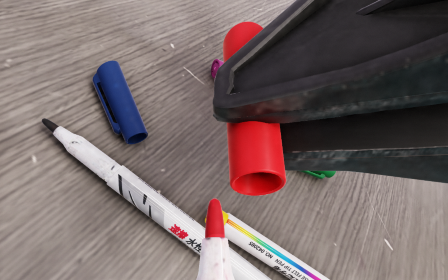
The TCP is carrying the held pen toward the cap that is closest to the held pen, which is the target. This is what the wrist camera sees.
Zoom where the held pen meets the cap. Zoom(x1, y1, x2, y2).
zoom(130, 70, 340, 280)
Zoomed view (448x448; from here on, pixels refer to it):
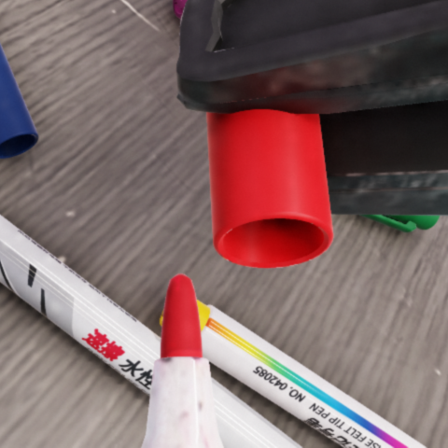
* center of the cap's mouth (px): [273, 244]
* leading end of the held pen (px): [180, 274]
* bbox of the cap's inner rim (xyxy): [222, 220, 324, 265]
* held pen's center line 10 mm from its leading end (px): [181, 398]
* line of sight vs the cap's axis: 64 degrees
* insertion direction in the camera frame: [-0.02, -0.83, 0.56]
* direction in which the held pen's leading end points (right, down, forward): [-0.02, -0.92, 0.40]
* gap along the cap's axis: 3.1 mm
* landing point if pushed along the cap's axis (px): [180, 241]
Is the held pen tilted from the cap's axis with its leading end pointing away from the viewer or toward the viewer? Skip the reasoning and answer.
toward
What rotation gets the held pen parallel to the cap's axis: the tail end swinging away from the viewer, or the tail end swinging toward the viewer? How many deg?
toward, 11 degrees
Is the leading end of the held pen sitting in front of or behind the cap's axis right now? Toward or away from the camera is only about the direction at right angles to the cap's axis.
in front
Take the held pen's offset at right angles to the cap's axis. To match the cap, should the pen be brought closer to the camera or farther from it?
Farther
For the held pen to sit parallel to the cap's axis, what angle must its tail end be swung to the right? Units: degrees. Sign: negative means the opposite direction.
0
